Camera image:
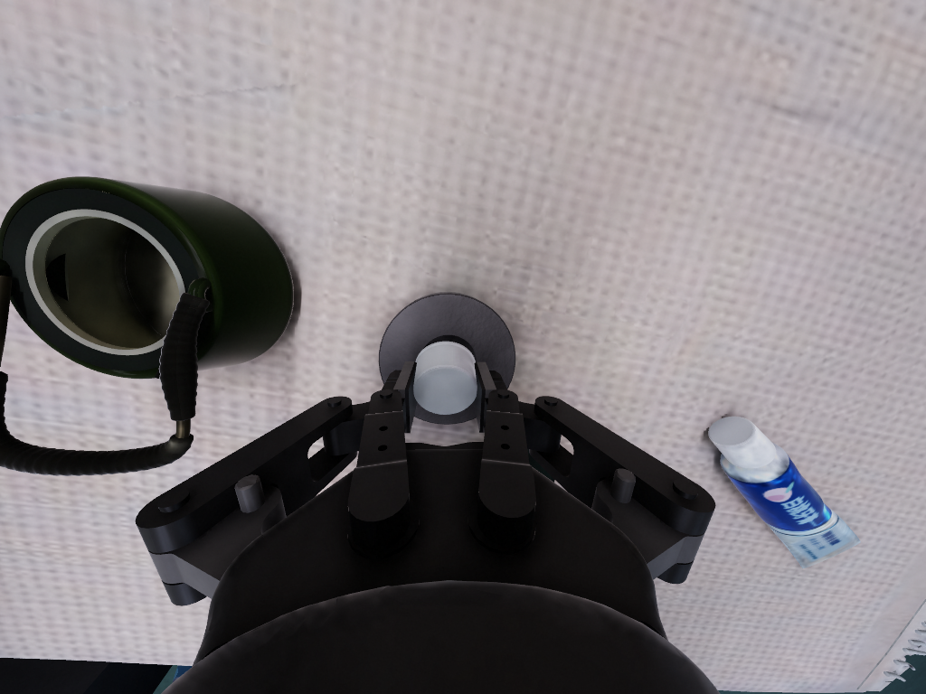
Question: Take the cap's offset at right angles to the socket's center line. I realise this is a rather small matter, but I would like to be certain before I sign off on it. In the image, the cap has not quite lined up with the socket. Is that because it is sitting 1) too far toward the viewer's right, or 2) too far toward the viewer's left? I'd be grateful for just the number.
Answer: 2
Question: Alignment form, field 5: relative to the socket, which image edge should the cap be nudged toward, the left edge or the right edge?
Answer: Right edge
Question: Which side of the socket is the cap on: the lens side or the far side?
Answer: the lens side
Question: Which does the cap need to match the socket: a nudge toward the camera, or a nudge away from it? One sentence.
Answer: It needs a nudge away from the camera.
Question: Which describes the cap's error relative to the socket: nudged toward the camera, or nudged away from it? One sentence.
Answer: It's nudged toward the camera.
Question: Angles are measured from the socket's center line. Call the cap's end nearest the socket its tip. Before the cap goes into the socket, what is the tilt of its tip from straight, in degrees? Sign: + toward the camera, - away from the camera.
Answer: +18°
